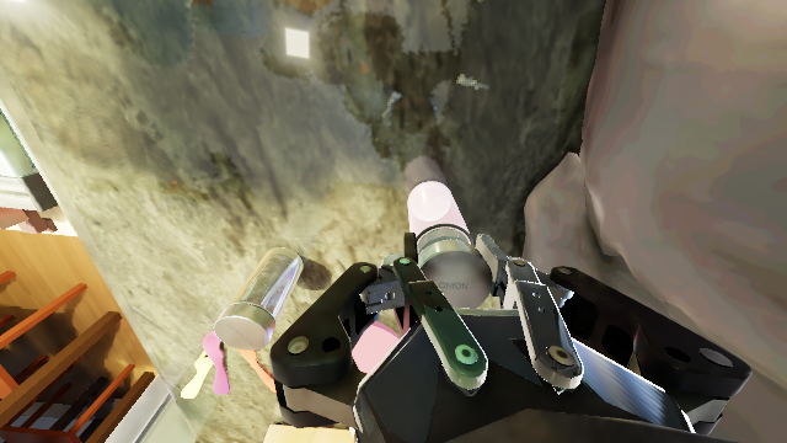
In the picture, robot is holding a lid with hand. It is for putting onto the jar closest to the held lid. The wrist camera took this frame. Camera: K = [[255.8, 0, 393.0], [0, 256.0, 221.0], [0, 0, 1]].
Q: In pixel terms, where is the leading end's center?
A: [448, 272]
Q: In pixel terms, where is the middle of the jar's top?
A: [445, 259]
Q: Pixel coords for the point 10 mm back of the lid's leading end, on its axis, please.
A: [452, 282]
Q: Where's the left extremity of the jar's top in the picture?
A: [417, 265]
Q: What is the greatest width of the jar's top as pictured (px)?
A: 56 px
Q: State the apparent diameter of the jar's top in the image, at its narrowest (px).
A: 43 px
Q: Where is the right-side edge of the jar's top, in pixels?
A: [473, 252]
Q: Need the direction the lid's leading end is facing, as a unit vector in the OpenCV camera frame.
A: [0.01, -0.35, 0.94]
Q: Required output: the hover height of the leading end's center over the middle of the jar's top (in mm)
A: 19 mm
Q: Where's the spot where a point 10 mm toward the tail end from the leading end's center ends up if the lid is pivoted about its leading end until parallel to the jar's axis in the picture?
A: [452, 284]
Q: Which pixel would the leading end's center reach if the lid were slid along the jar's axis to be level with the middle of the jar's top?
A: [443, 253]
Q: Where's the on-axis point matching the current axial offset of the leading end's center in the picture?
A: [450, 278]
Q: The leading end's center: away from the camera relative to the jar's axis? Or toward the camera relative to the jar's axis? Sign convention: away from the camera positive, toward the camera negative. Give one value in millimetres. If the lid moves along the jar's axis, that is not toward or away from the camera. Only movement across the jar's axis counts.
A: -5
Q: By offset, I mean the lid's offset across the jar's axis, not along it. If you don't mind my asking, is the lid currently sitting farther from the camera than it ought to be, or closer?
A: closer
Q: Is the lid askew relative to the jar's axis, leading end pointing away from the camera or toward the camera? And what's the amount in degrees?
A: Away, 9 degrees
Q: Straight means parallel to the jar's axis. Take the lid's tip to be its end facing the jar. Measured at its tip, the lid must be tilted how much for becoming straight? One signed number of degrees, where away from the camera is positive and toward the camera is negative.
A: -9°
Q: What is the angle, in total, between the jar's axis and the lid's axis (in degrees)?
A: 10 degrees
